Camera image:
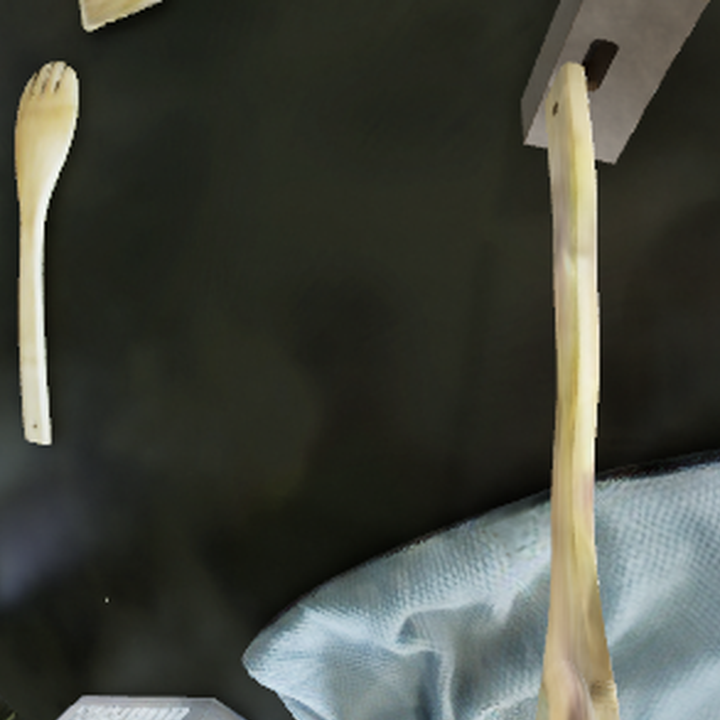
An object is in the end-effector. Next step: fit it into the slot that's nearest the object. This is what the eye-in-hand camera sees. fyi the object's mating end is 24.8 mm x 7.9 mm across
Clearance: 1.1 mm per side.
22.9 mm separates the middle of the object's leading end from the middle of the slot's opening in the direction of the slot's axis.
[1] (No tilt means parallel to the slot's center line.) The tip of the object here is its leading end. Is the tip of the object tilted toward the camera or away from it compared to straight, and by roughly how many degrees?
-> Toward the camera, 9.0°

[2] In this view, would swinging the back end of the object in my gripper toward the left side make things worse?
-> Yes

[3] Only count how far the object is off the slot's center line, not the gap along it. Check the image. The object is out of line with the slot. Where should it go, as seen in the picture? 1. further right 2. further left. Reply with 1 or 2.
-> 1

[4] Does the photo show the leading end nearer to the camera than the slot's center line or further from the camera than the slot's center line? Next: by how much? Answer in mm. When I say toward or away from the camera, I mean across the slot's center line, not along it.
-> Nearer, 6.9 mm
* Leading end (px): (564, 82)
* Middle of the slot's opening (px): (595, 66)
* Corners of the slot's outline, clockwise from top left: (593, 36), (621, 44), (596, 94), (570, 87)
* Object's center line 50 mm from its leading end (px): (568, 174)
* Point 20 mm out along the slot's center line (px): (600, 90)
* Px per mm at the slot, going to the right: 2.7
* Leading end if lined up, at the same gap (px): (600, 93)
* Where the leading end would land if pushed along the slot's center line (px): (560, 55)
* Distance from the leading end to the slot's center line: 13.6 mm
